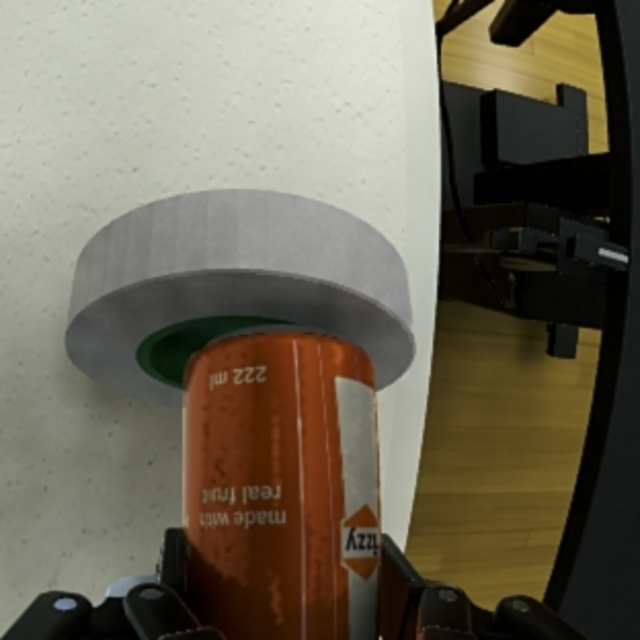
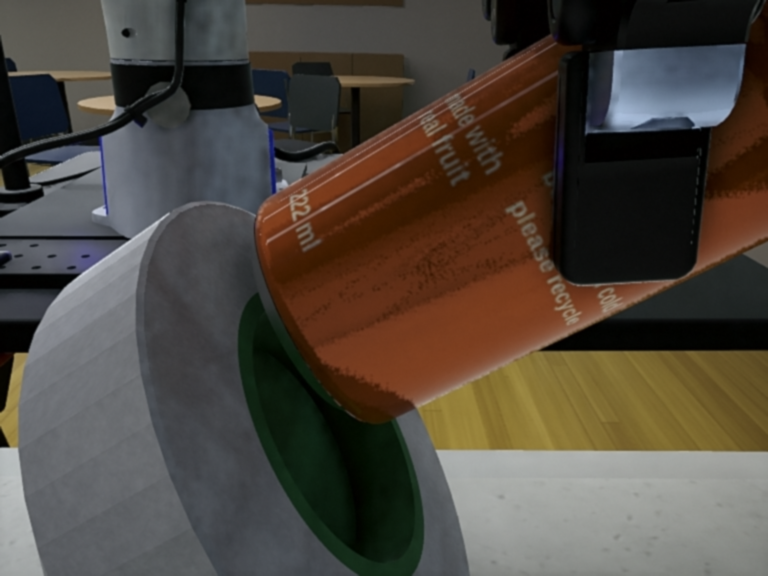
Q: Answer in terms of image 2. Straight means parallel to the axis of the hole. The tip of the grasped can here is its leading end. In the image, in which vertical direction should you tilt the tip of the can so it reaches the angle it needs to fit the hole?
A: Down
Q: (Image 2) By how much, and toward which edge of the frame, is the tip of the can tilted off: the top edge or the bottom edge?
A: 3° toward the top edge
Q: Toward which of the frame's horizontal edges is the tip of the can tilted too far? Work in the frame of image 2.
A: Toward the top edge
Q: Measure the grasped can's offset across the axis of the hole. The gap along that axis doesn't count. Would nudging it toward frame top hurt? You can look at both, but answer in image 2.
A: Yes
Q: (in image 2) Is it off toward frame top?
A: Yes
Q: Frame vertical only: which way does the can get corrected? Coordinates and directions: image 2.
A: Toward the bottom
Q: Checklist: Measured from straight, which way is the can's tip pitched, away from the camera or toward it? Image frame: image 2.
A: The tip is pitched 3° toward the camera.
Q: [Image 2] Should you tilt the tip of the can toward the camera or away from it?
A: away
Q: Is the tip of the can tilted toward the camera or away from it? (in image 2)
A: toward
